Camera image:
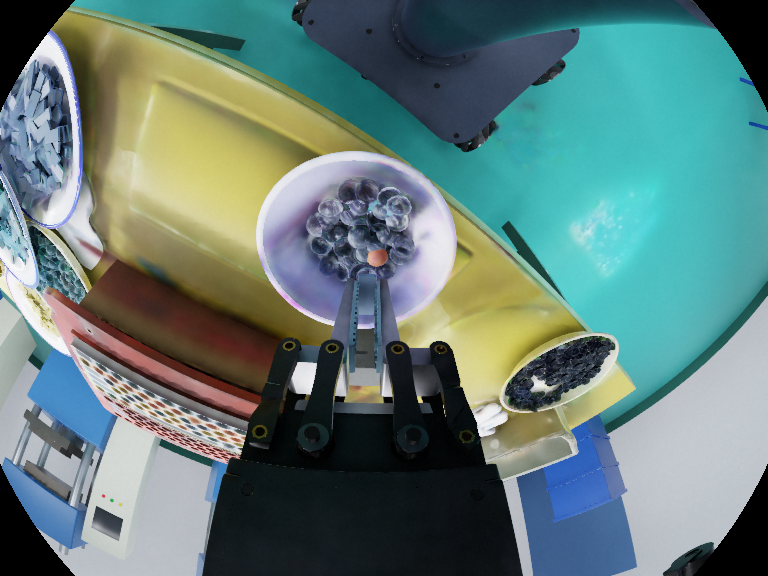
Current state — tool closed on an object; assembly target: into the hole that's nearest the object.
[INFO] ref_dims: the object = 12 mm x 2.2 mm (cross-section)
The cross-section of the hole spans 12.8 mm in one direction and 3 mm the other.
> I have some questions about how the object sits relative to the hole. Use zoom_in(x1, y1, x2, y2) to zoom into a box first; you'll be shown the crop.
zoom_in(310, 260, 440, 390)
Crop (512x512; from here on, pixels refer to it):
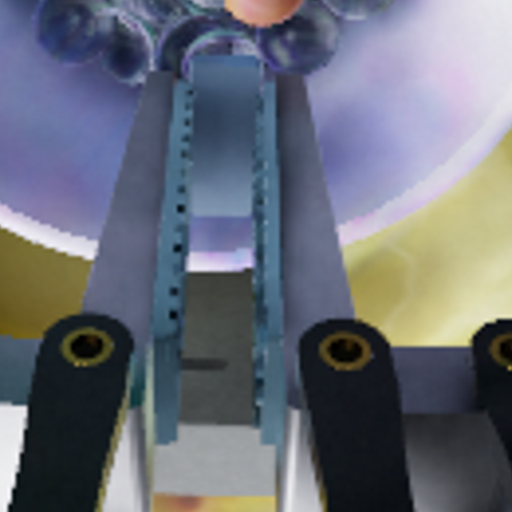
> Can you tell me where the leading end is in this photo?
(221, 213)
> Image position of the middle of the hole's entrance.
(196, 364)
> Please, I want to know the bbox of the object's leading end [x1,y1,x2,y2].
[189, 208, 254, 217]
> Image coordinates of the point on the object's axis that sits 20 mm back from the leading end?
(224, 127)
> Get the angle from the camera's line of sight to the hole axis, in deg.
37
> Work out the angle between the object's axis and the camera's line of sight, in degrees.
47
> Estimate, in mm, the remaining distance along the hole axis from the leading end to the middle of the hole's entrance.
40.1 mm
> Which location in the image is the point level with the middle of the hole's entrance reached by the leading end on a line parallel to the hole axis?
(208, 349)
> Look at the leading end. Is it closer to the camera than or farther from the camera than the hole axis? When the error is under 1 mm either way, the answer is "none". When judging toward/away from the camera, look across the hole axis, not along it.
farther
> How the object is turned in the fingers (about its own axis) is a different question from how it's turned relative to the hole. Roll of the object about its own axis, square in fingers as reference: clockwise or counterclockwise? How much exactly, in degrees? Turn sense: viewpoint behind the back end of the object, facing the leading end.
2° counterclockwise
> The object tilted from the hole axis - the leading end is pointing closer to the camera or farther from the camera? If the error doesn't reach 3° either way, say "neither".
neither
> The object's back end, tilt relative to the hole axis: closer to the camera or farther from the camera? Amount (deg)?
1° farther
